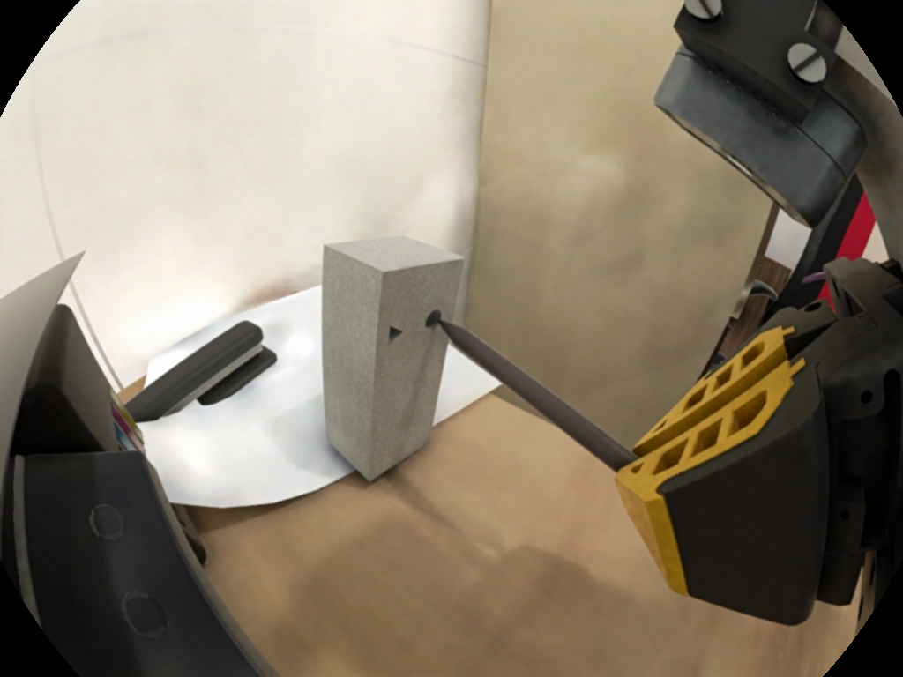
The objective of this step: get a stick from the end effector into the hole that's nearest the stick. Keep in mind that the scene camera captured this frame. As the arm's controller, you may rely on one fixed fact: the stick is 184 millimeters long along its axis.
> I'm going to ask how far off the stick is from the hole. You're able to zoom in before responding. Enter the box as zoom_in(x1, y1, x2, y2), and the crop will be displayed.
zoom_in(400, 260, 500, 360)
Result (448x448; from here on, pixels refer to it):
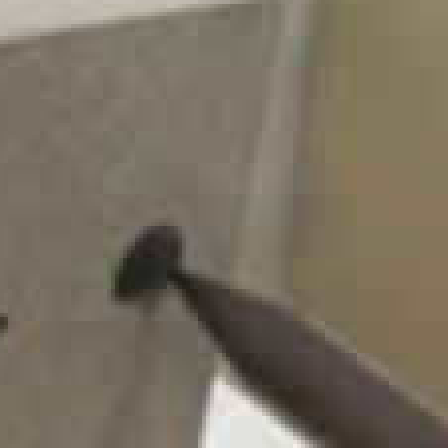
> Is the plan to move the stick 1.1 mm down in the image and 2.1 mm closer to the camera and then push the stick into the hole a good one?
Not yet. Tilt the stick's rear end 7.9 deg up in the image and 3.8 deg farther from the camera, pivoting on its leading end. Then make that move, and push it straight in.
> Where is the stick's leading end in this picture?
(167, 268)
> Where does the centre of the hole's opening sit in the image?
(148, 272)
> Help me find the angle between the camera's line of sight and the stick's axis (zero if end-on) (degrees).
53.2
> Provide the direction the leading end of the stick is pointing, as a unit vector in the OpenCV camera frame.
[-0.66, -0.52, 0.55]
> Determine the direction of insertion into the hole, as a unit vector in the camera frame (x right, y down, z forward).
[-0.76, -0.41, 0.50]
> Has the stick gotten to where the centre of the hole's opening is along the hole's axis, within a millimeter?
yes
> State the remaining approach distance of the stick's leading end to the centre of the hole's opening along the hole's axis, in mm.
0.2 mm
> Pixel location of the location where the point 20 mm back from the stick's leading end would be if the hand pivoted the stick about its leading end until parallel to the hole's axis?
(337, 356)
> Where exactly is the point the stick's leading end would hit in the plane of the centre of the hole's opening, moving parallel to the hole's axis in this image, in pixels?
(165, 267)
